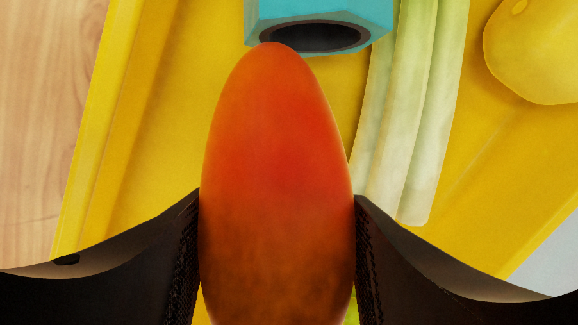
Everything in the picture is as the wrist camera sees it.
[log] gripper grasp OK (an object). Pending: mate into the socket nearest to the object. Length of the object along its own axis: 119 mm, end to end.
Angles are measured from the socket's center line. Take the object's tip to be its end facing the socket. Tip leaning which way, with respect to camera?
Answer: Away from the camera.

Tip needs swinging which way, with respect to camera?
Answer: Toward the camera.

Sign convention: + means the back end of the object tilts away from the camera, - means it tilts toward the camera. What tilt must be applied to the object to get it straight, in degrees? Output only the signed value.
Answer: +11

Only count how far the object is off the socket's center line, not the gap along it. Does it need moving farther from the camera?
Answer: Yes.

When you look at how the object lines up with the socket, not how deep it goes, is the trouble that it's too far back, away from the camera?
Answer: No

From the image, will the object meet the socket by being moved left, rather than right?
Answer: No

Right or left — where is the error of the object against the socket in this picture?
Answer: Left
